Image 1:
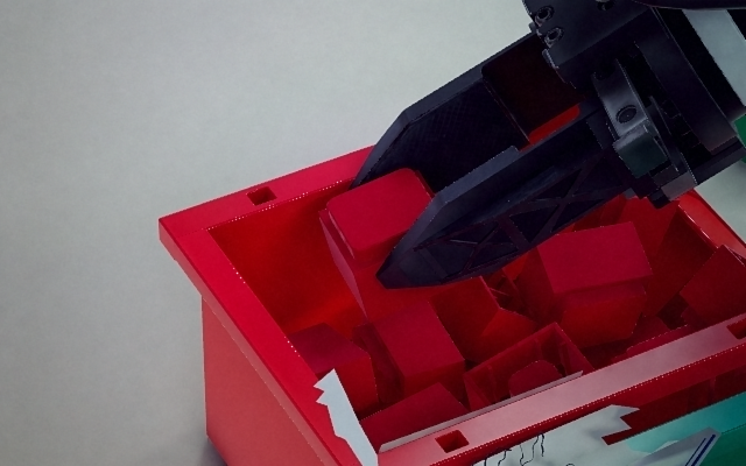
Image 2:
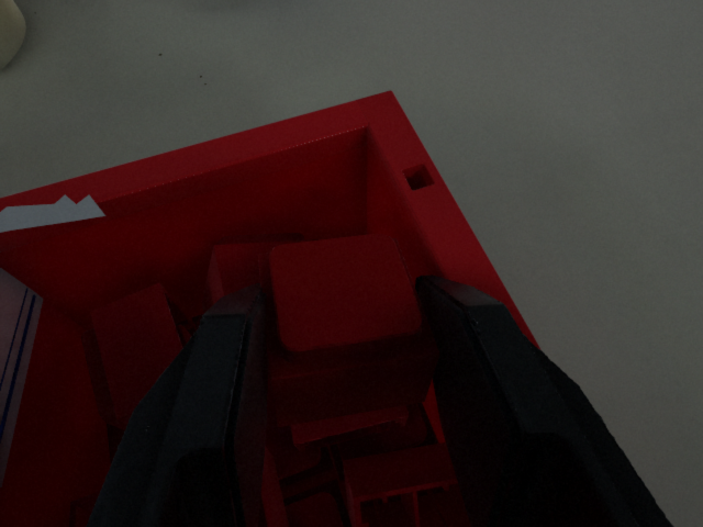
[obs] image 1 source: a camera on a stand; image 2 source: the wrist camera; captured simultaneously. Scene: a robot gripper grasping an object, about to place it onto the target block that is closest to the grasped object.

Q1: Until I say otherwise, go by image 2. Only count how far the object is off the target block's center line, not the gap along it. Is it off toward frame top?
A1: Yes

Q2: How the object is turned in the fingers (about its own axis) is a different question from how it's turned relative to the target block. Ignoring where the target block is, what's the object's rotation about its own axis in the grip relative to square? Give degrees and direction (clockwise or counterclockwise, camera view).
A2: 7° counterclockwise

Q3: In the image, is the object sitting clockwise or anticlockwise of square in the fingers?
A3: anticlockwise

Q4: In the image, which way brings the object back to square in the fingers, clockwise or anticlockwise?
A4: clockwise

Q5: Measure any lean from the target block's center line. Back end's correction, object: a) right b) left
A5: b

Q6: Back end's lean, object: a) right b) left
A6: a

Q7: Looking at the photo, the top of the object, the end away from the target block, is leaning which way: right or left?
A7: right

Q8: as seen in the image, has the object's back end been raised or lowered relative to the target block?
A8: it's been raised.

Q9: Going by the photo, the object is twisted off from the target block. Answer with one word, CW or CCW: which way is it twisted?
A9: CW

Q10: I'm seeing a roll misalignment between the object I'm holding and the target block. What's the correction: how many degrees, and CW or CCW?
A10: 2° CCW
